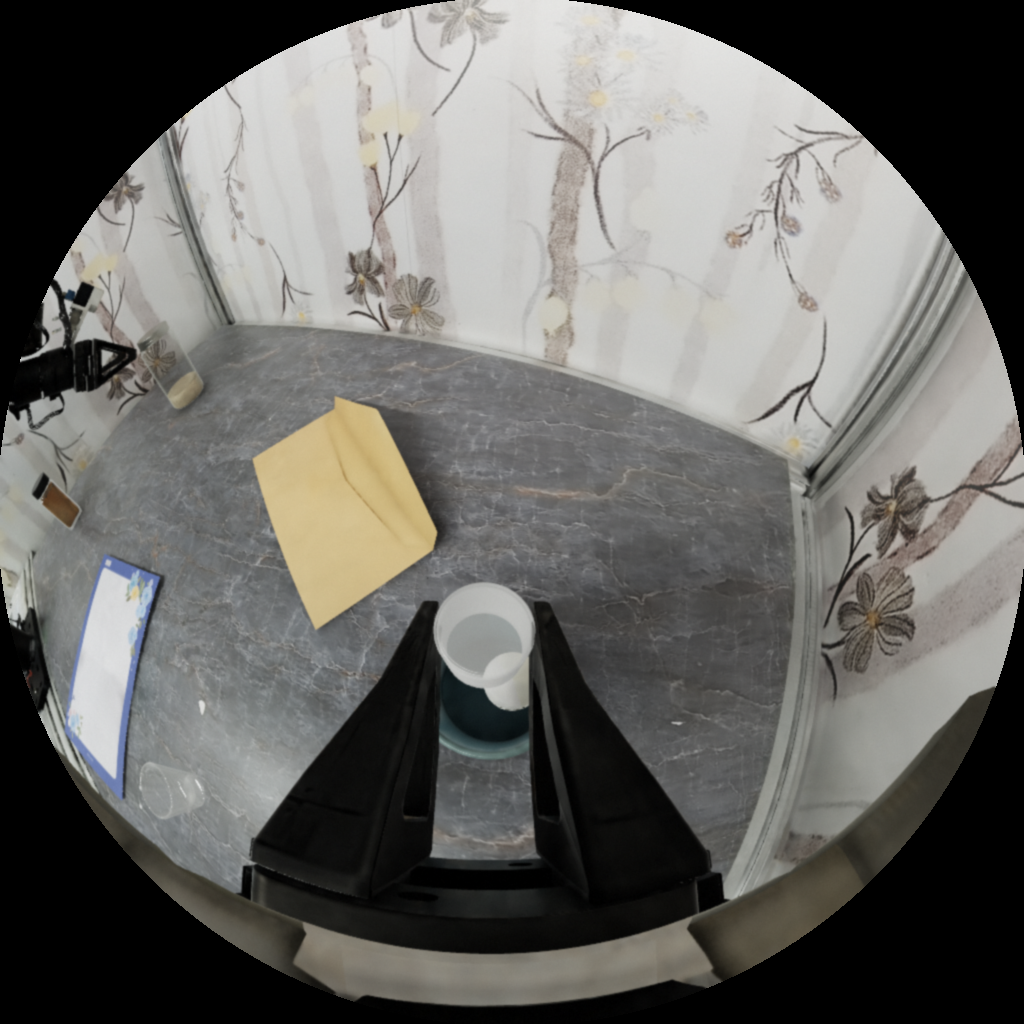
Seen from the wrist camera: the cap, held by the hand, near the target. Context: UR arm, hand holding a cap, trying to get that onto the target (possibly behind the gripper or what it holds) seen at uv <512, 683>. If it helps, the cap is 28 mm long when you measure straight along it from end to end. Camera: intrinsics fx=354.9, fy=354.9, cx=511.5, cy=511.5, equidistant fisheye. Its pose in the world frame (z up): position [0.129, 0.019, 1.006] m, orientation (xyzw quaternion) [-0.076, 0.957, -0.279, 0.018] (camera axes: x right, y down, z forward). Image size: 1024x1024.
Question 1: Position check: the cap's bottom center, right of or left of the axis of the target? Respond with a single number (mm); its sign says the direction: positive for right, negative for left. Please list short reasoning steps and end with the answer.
Bottom at (484, 649), target at (512, 683)
Gap along the axis ≈ 27.0 mm
Pushed straight on, it lands at (488, 661)
Its miss has a component of 23.5 px left
Scale that way ≈ 2.61 px/mm
Offset = 23.5 / 2.61 = 9.0 mm
Final answer: -9.0

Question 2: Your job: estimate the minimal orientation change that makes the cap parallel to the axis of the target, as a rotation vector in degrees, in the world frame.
[-1, 4, 0]

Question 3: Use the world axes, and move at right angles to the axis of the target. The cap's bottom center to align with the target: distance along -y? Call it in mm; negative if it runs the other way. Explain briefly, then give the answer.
Move right ≈ 9.0 mm, along [-0.99, -0.16, 0.00]
Move down in the image ≈ 8.7 mm, along [-0.16, 0.99, 0.00]
y: 9.0 × -0.16 + 8.7 × 0.99 = 7.2 mm
Final answer: -7.2

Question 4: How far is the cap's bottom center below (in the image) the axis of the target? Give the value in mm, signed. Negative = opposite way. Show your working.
Bottom at (484, 649), target at (512, 683)
Gap along the axis ≈ 27.0 mm
Pushed straight on, it lands at (488, 661)
Its miss has a component of 21.7 px up in the image
Scale that way ≈ 2.5 px/mm
Offset = 21.7 / 2.5 = 8.7 mm
Final answer: -8.7

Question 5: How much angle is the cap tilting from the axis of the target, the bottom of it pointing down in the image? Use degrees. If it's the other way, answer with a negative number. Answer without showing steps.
0

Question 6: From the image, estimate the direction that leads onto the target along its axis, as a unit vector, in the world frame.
[0.00, 0.00, -1.00]
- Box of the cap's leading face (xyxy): [444, 611, 524, 688]
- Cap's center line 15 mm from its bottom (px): (484, 639)
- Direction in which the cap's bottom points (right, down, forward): [-0.07, 0.54, 0.84]
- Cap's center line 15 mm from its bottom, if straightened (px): (480, 639)
